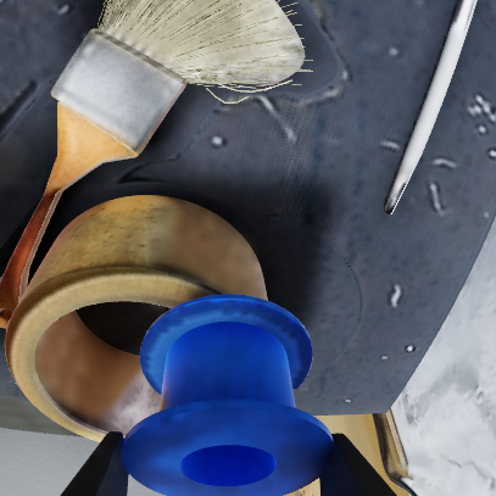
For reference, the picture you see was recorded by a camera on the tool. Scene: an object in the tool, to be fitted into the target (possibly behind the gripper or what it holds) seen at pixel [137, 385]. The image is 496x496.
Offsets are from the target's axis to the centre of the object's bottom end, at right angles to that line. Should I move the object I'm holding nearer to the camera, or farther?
I should move it farther.
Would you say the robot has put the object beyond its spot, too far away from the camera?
No
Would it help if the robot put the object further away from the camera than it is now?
Yes
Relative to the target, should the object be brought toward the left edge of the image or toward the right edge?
It should be brought toward the left edge.
